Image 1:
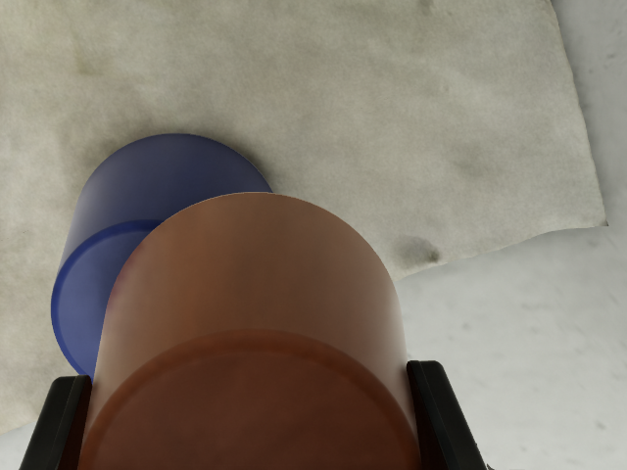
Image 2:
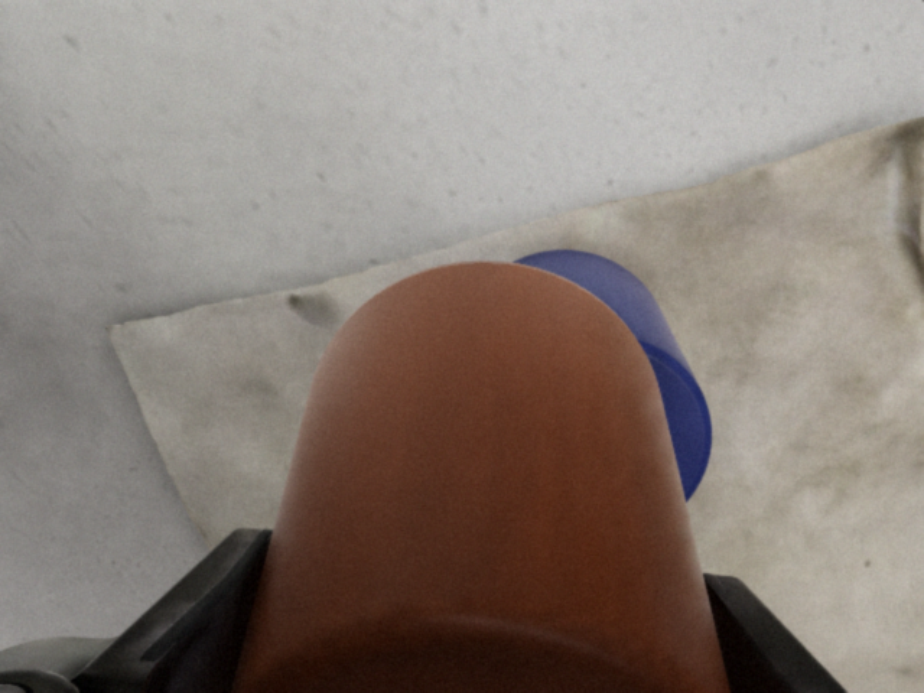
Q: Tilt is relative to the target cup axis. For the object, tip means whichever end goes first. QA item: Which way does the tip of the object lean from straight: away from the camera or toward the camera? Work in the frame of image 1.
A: The tip leans 6° away from the camera.
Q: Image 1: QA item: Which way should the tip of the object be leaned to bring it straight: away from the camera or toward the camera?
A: The tip should be leaned 6° toward the camera.
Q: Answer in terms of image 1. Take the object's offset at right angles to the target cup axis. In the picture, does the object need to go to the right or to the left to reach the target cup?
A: It needs to go to the left.
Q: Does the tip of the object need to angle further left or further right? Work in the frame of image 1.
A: Further left
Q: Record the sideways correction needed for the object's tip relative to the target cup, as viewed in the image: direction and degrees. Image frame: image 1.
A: Left, 2°
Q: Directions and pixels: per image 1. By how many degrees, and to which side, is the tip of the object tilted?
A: 2° to the right
